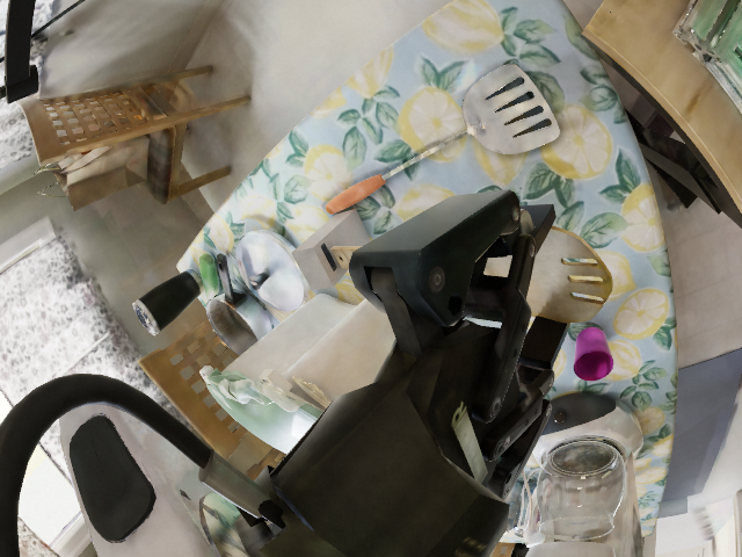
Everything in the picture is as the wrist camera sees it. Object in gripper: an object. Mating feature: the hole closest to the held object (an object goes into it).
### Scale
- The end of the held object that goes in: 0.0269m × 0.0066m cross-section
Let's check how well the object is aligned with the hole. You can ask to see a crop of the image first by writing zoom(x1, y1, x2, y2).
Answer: zoom(280, 200, 400, 320)
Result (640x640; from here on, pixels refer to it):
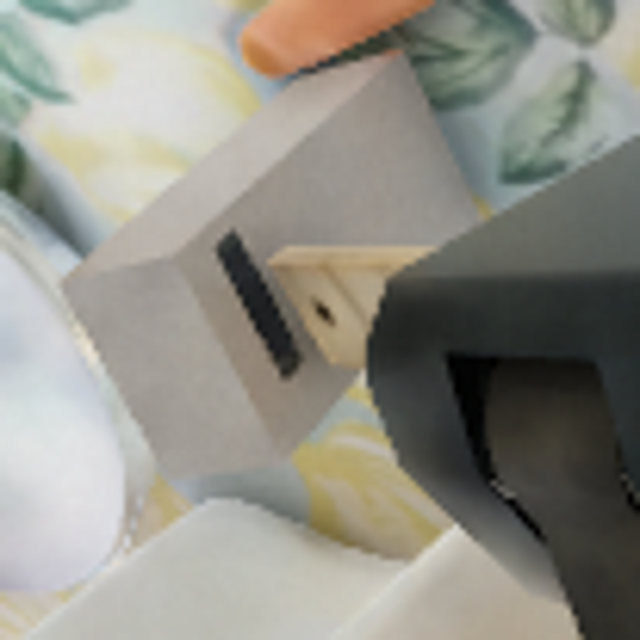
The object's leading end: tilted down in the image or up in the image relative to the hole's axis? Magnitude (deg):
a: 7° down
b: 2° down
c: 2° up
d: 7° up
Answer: d
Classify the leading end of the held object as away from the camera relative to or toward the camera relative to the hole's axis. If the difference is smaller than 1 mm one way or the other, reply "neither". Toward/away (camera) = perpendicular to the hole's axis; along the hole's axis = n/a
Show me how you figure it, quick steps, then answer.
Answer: Leading end at (308, 305), hole at (260, 305)
Gap along the axis ≈ 6.2 mm
Pushed straight in, it lands at (285, 309)
Its miss has a component of 23.8 px away from the camera
Scale that way ≈ 3.12 px/mm
Offset = 23.8 / 3.12 = 7.6 mm
So: away
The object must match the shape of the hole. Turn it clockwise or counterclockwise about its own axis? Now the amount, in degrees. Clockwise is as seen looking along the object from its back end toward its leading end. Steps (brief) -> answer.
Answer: Across its leading end, its midline runs from (277, 255) to (338, 354)
Matched to the hole, that would run from (279, 253) to (336, 355)
So it's rolled about 2° counterclockwise
So: 2° clockwise
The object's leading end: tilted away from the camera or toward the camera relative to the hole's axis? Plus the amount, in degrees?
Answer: 26° away
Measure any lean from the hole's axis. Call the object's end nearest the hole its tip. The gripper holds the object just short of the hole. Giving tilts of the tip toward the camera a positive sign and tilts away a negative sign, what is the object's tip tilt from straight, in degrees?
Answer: -26°
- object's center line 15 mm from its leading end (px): (341, 307)
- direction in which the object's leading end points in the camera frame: [-0.53, -0.09, 0.84]
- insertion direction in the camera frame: [-0.82, 0.11, 0.56]
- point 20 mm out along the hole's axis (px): (336, 290)
